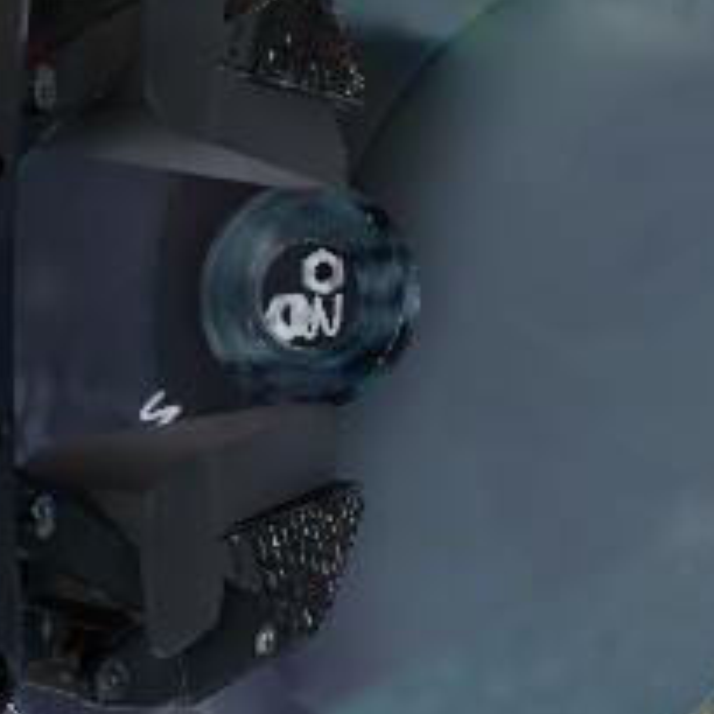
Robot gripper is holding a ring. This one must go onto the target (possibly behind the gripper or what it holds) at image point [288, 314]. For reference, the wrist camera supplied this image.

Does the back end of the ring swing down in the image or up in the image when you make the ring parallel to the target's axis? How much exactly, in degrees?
0 degrees

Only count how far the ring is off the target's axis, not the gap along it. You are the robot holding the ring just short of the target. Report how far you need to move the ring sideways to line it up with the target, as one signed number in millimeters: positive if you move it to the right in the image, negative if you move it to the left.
-5.8 mm

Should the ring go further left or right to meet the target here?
left

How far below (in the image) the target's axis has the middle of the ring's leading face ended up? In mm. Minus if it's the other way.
-4.0

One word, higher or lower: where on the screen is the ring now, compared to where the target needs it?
higher

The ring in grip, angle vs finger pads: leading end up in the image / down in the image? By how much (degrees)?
Can't tell exactly from this view: probably between 17 degrees up and 12 degrees down. I'd look again from closer, or from another side.
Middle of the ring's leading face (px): (311, 295)
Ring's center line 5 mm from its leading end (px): (306, 295)
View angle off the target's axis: 10 degrees

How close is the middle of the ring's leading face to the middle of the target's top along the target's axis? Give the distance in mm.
Can't tell exactly when looking along the axis: about 0 to 16 mm. A look from the side would help.
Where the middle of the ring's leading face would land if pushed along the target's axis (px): (314, 295)
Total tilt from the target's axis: 4 degrees
